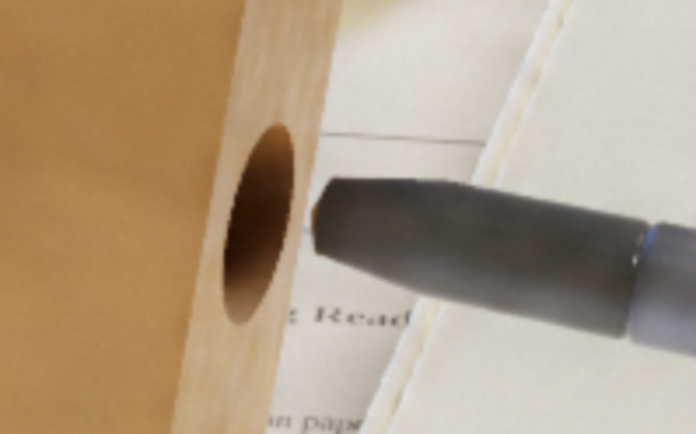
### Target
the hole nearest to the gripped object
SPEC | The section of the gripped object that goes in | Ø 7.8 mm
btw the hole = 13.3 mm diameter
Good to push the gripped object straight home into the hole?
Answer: Yes. It's lined up and straight, so guide it straight in.

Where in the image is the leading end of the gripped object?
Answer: (310, 212)

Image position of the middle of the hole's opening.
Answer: (259, 224)

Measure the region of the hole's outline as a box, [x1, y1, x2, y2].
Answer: [222, 123, 294, 325]

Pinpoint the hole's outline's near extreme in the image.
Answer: (229, 218)

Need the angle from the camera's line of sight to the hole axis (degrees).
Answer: 74.3

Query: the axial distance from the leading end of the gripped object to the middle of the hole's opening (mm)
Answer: 3.2

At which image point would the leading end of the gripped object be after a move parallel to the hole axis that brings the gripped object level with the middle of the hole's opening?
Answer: (260, 202)

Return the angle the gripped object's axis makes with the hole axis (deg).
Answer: 1.3
